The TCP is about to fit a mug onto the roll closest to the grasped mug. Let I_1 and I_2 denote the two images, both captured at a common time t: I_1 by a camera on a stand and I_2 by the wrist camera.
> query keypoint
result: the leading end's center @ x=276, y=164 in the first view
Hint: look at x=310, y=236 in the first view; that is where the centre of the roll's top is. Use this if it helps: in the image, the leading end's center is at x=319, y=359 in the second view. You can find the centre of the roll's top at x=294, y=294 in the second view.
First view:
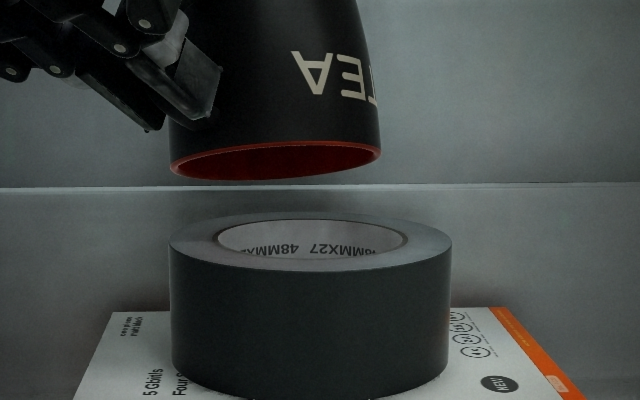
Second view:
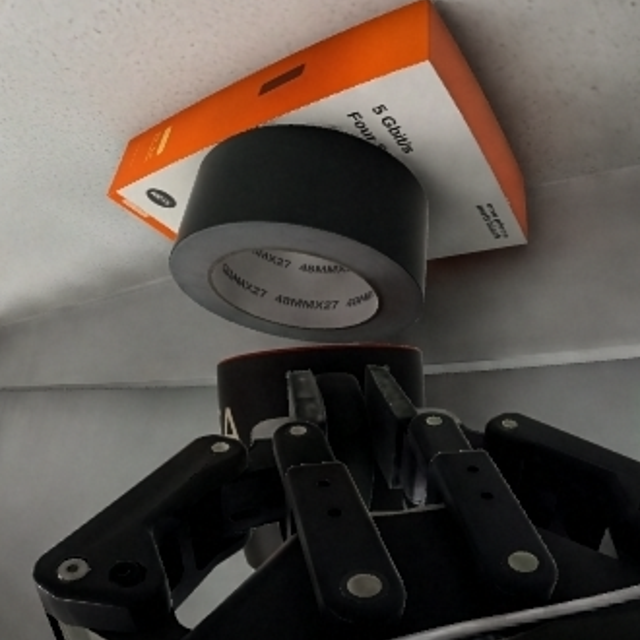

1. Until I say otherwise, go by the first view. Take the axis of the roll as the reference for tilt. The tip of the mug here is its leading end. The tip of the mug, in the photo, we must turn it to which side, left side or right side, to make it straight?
left
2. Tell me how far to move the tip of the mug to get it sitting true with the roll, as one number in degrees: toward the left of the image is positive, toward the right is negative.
4.3°
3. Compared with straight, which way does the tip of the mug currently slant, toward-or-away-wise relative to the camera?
Toward the camera
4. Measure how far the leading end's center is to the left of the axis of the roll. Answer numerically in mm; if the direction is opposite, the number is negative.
14
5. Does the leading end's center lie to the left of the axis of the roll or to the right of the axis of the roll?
left
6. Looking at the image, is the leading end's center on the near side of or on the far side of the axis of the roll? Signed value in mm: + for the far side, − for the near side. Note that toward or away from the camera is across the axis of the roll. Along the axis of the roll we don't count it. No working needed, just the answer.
8
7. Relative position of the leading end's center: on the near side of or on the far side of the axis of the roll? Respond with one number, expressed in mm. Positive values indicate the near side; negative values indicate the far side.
-8
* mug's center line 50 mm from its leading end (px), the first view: x=268, y=47
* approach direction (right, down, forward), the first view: [-0.01, 0.98, 0.17]
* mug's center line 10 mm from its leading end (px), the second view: x=320, y=382
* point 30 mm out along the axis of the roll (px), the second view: x=282, y=356
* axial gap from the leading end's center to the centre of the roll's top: 29 mm
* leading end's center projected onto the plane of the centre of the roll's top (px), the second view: x=329, y=299
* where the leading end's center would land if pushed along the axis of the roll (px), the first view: x=276, y=233
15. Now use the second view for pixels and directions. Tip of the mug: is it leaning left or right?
Left.
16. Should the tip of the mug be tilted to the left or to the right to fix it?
The tip should be tilted to the right.
